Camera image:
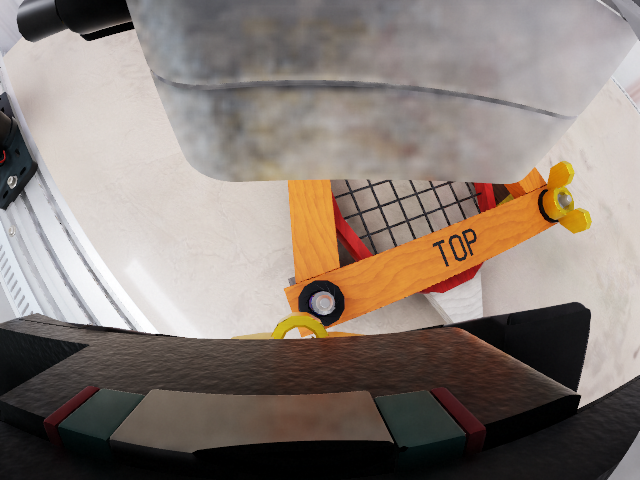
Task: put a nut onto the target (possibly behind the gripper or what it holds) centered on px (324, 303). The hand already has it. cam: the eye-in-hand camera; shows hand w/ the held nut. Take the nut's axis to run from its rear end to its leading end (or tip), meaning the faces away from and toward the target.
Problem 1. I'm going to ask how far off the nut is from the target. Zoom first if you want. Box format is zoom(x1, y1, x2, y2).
zoom(250, 280, 370, 400)
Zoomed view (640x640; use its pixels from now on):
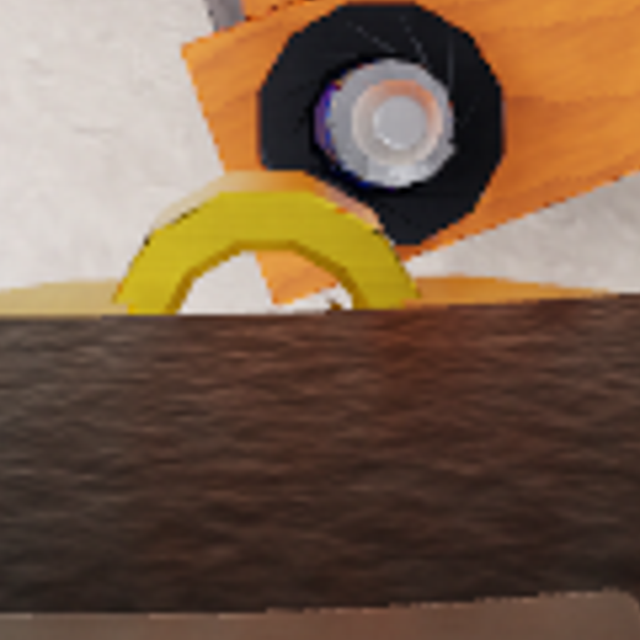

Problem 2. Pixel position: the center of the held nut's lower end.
(266, 311)

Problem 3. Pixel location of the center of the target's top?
(399, 122)

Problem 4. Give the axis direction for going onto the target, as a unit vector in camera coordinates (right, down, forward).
[-0.06, 0.20, 0.98]

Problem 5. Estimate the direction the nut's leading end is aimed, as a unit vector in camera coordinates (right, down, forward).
[-0.07, 0.13, 0.99]

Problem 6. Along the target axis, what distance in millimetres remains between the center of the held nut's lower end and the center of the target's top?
Unclear from nearly end-on: probably 17 to 33 mm. A side view would help.

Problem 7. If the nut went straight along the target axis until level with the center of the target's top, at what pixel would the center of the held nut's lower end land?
(268, 286)

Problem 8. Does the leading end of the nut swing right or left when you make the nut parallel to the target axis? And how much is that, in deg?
Hard to tell from this view: somewhere between 29° left and 41° right. A closer look or another angle would help.

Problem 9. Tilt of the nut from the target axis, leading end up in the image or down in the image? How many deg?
Hard to tell from this view: probably between 32° up and 38° down. I'd look again from closer, or from another side.

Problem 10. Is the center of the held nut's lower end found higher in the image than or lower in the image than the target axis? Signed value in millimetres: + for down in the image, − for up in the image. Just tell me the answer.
+15

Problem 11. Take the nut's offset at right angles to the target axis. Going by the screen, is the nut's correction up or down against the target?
The correction is up on the screen.
